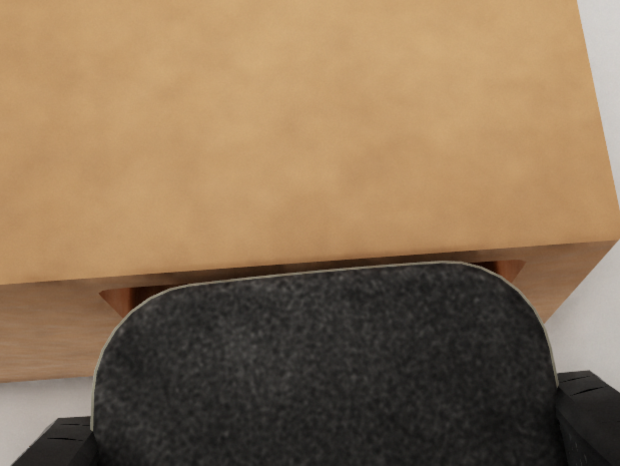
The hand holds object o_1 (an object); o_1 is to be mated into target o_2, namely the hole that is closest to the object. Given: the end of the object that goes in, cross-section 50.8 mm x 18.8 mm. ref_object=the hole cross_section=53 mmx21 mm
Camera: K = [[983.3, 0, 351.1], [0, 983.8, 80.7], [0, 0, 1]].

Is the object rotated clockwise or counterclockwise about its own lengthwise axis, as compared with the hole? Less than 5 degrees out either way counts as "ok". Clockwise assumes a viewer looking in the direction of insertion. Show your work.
Across its leading end, its midline runs from x=158, y=306 to x=472, y=276
Matched to the hole, that would run from x=158, y=306 to x=472, y=276
So it's rolled about 0°
=> ok

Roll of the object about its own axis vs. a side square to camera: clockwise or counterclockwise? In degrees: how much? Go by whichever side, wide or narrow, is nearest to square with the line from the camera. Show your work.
Across its leading end, its midline runs from x=158, y=306 to x=472, y=276
Square to the camera, that would run from x=158, y=307 to x=472, y=276
So it's rolled about 0°
=> 0 degrees

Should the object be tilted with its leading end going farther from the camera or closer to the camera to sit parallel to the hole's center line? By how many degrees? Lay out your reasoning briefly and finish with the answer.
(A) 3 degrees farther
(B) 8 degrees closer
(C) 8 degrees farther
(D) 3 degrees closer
If it were straight, the object would be seen about 76° from end-on
It's seen about 73° from end-on
Its tail end leans 76 - 73 = 3° closer to the camera, so its leading end points farther from the camera
=> D

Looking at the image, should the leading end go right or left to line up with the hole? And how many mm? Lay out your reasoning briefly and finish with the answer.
Leading end at x=317, y=291, hole at x=315, y=294
Gap along the axis ≈ 1.9 mm
Pushed straight in, it lands at x=316, y=276
Its miss has a component of 1.4 px right
Scale that way ≈ 7.84 px/mm
Offset = 1.4 / 7.84 = 0.2 mm
=> 0.2 mm left

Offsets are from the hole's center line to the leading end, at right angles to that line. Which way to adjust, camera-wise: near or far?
Far.
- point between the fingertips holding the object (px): x=332, y=460
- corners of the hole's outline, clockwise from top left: x=96, y=290, x=528, y=258, x=502, y=298, x=129, y=326
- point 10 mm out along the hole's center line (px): x=320, y=372
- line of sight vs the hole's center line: 76 degrees
